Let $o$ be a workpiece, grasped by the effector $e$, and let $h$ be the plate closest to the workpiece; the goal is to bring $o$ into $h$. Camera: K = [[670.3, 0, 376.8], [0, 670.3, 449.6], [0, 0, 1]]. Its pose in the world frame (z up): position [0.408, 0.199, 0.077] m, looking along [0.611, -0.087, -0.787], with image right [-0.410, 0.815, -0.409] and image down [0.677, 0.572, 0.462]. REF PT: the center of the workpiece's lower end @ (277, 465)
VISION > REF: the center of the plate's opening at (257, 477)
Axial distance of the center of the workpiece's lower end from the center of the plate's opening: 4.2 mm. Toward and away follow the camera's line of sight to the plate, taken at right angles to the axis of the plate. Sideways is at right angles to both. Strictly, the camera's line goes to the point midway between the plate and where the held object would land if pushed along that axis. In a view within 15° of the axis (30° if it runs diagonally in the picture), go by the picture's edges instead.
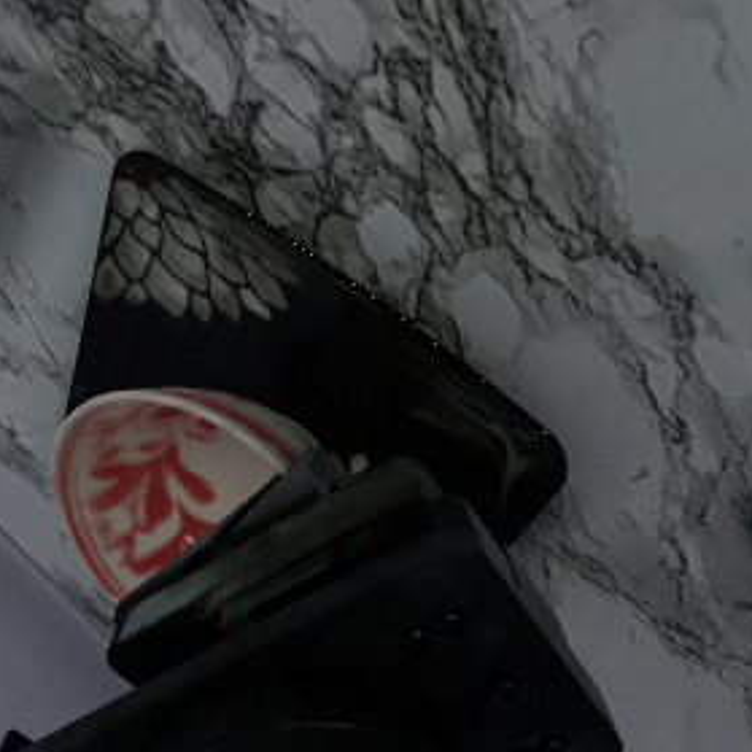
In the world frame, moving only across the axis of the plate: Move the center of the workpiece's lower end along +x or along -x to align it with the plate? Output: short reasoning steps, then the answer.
Move down in the image ≈ -1.9 mm, along [0.28, 0.96, 0.00]
Move farther from the camera ≈ 17.8 mm, along [0.96, -0.28, 0.00]
x: -1.9 × 0.28 + 17.8 × 0.96 = 16.6 mm
Answer: +x
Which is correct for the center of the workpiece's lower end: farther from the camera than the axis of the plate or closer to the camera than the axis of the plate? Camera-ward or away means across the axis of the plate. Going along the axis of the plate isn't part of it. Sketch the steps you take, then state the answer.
Leading end at (277, 465), plate at (257, 477)
Gap along the axis ≈ 4.2 mm
Pushed straight in, it lands at (283, 460)
Its miss has a component of 30.6 px closer to the camera
Scale that way ≈ 1.71 px/mm
Offset = 30.6 / 1.71 = 17.9 mm
Answer: closer
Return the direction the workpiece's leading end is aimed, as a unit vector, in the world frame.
[-0.02, -0.03, -1.00]
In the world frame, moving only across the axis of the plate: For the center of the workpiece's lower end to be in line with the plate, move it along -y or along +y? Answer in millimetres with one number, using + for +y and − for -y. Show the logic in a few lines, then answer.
Move down in the image ≈ -1.9 mm, along [0.28, 0.96, 0.00]
Move farther from the camera ≈ 17.8 mm, along [0.96, -0.28, 0.00]
y: -1.9 × 0.96 + 17.8 × -0.28 = -6.8 mm
Answer: -6.8
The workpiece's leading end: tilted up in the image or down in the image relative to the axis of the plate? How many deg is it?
2° up
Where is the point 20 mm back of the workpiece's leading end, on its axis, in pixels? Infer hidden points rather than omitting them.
(250, 492)
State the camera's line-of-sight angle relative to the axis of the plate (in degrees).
47
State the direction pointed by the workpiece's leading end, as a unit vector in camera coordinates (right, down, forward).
[0.39, -0.50, 0.78]
